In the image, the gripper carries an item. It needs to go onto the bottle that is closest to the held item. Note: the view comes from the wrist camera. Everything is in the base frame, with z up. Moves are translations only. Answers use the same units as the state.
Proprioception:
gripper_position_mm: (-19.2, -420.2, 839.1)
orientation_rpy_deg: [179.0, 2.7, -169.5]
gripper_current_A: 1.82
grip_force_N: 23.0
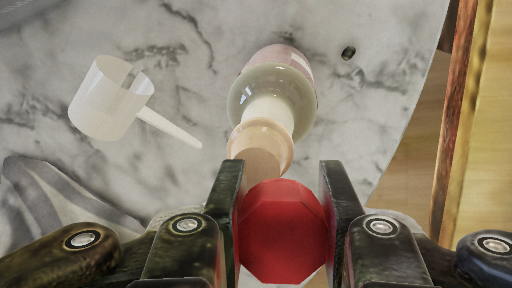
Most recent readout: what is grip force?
23.0 N
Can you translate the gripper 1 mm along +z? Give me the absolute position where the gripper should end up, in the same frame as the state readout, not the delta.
(-19.2, -420.2, 840.1)
